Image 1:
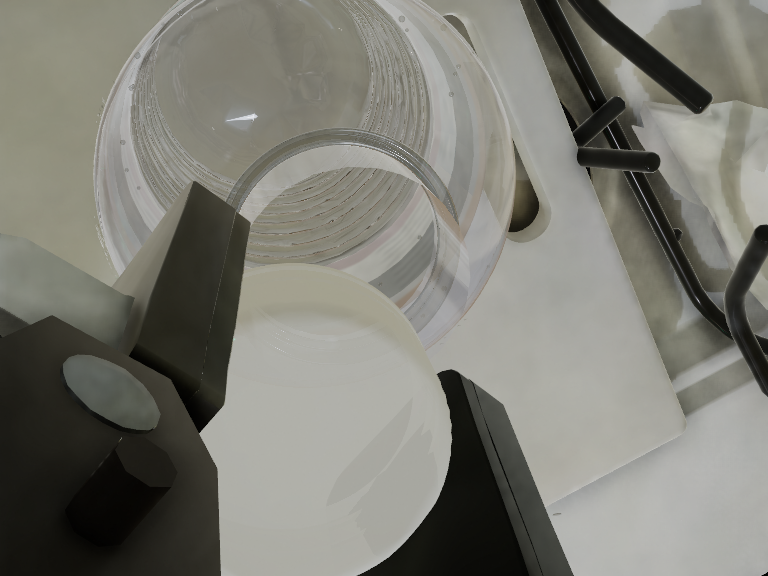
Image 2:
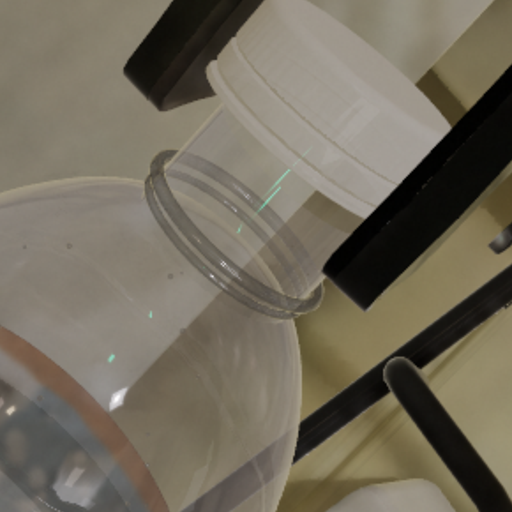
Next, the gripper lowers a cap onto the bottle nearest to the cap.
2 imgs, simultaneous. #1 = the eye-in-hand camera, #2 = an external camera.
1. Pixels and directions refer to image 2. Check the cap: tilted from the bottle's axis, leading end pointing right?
Yes
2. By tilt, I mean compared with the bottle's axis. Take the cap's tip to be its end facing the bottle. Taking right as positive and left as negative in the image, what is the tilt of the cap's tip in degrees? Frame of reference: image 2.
3°
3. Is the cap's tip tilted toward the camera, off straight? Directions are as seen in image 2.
Yes.
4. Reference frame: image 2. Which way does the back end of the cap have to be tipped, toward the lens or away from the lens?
Toward the lens
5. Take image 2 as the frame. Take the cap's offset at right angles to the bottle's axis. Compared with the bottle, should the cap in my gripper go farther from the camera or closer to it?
It should go farther from the camera.
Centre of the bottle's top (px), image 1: (339, 255)
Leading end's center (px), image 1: (290, 401)
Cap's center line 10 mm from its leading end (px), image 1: (296, 445)
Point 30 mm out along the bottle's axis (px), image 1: (384, 362)
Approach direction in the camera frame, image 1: [-0.17, -0.33, 0.93]
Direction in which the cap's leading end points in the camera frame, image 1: [-0.16, -0.27, 0.95]
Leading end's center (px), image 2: (301, 144)
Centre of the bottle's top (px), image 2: (241, 223)
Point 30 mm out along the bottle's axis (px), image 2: (400, 52)
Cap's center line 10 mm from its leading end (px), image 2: (355, 79)
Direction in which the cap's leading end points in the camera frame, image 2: [-0.63, 0.74, 0.25]
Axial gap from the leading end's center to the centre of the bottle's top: 16.3 mm
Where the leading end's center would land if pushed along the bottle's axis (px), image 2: (212, 240)
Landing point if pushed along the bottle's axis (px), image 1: (279, 339)
